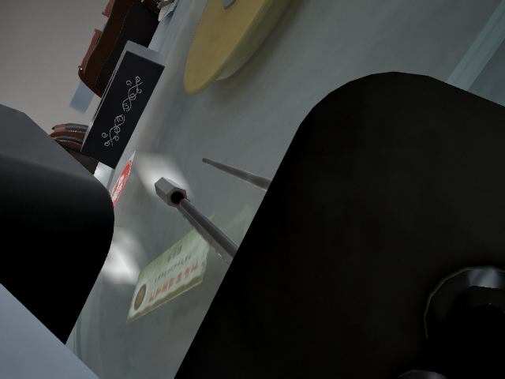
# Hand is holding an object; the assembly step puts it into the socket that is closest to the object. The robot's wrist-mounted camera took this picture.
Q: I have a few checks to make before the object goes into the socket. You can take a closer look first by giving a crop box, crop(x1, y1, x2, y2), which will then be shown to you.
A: crop(120, 150, 220, 250)
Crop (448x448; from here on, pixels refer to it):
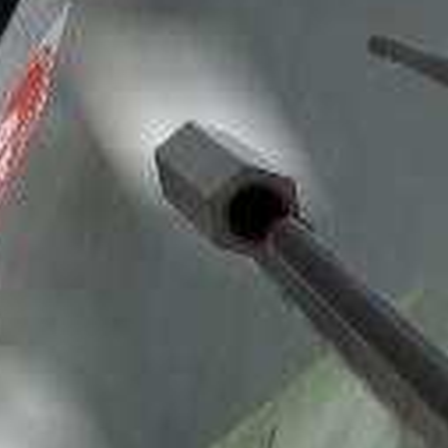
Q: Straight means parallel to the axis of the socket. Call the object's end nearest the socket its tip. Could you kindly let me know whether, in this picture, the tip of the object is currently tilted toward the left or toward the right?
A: The tip is tilted toward the left.
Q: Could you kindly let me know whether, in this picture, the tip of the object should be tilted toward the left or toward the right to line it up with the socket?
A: The tip should be tilted toward the right.
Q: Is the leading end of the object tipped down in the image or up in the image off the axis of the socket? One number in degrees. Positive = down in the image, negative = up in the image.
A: -9.7
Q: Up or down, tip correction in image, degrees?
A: Down 9.7°
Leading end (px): (282, 233)
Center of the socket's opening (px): (256, 213)
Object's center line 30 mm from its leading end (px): (388, 333)
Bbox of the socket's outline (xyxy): [228, 185, 284, 241]
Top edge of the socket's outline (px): (255, 185)
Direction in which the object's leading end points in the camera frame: [-0.46, -0.31, 0.84]
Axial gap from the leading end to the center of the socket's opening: 14.8 mm
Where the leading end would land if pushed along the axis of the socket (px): (255, 211)
